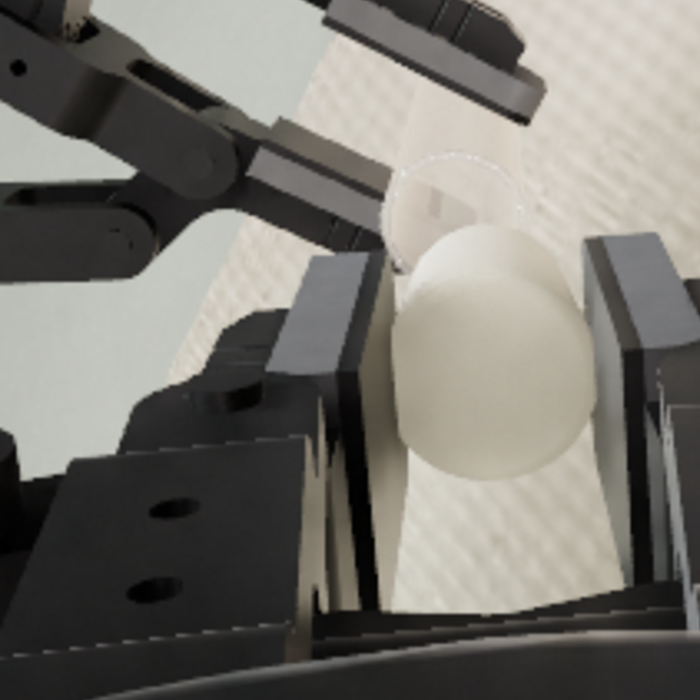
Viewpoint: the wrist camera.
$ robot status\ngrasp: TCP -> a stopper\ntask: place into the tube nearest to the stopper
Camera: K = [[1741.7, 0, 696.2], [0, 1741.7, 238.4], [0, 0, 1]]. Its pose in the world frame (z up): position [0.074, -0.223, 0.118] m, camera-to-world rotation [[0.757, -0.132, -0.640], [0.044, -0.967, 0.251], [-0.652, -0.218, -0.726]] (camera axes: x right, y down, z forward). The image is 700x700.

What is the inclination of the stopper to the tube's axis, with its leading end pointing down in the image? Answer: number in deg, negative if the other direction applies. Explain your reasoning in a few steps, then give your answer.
Leading end at [488, 298]
30 mm back along its center line: [490, 380]
If it were straight, that would be at [486, 388]
The difference has a component of 7.1 px up in the image
At about 10.92 px/mm, that's 7.1 / 10.92 = 0.7 mm
Its back end leans asin(0.7 / 30) = 1° that way, so its leading end points down in the image
So: +1
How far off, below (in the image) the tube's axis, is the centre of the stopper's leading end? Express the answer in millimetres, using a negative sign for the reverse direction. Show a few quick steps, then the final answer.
Leading end at [488, 298], tube at [455, 223]
Gap along the axis ≈ 61.2 mm
Pushed straight in, it lands at [489, 182]
Its miss has a component of 40.0 px up in the image
Scale that way ≈ 7.07 px/mm
Offset = 40.0 / 7.07 = 5.7 mm
So: -5.7
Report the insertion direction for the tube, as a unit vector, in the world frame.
[-0.67, 0.46, -0.58]
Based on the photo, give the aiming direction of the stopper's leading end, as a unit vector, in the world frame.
[-0.69, 0.44, -0.58]
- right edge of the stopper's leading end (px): [566, 295]
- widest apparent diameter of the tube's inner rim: 128 px
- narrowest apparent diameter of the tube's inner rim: 123 px
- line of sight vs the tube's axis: 13 degrees
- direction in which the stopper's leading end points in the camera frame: [-0.12, -0.21, 0.97]
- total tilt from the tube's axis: 1 degree
